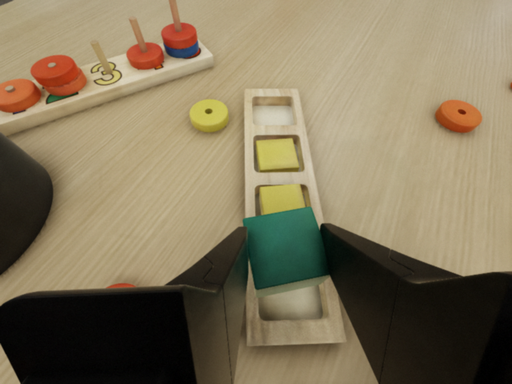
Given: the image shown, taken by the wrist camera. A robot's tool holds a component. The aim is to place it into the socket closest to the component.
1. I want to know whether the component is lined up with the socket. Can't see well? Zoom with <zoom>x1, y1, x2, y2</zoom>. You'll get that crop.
<zoom>200, 190, 360, 350</zoom>
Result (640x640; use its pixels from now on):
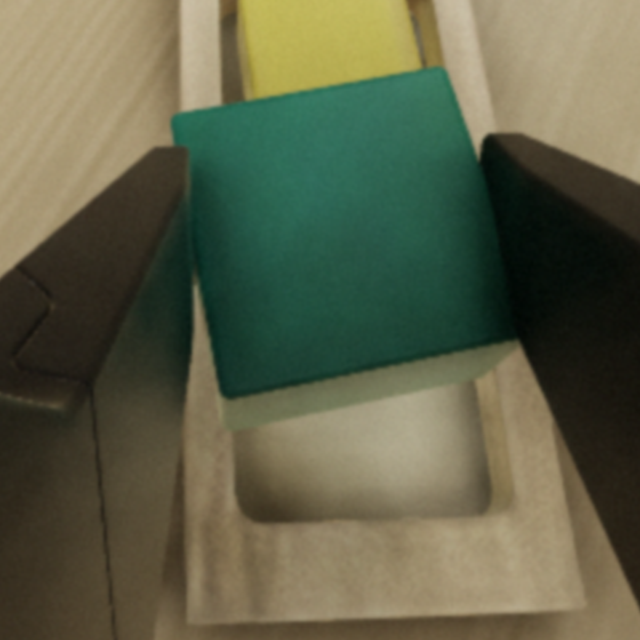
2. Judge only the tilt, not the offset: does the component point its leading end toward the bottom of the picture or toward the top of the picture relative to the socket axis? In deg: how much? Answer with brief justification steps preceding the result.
Leading end at (324, 277)
20 mm back along its center line: (340, 228)
If it were straight, that would be at (343, 229)
The difference has a component of 0.9 px toward the top of the picture
At about 8.66 px/mm, that's 0.9 / 8.66 = 0.1 mm
Its tail end leans asin(0.1 / 20) = 0° that way
Answer: 0°
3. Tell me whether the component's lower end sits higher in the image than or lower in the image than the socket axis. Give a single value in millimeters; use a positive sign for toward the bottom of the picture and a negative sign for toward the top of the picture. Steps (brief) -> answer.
Leading end at (324, 277), socket at (363, 372)
Gap along the axis ≈ 25.4 mm
Pushed straight in, it lands at (307, 322)
Its miss has a component of 49.0 px toward the top of the picture
Scale that way ≈ 6.86 px/mm
Offset = 49.0 / 6.86 = 7.1 mm
Answer: -7.1
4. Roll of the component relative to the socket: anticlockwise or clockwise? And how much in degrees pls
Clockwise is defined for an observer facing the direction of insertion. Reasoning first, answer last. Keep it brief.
Across its leading end, its midline runs from (198, 303) to (447, 253)
Matched to the socket, that would run from (196, 281) to (452, 273)
So it's rolled about 9° anticlockwise
Answer: anticlockwise, 9°
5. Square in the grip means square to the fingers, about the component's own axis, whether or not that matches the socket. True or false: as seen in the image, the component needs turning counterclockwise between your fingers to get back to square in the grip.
False
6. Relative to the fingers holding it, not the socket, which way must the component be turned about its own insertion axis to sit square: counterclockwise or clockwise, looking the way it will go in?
Clockwise
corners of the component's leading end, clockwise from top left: (177, 187), (412, 143), (488, 378), (222, 434)
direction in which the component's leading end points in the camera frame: [0.00, 0.52, 0.86]
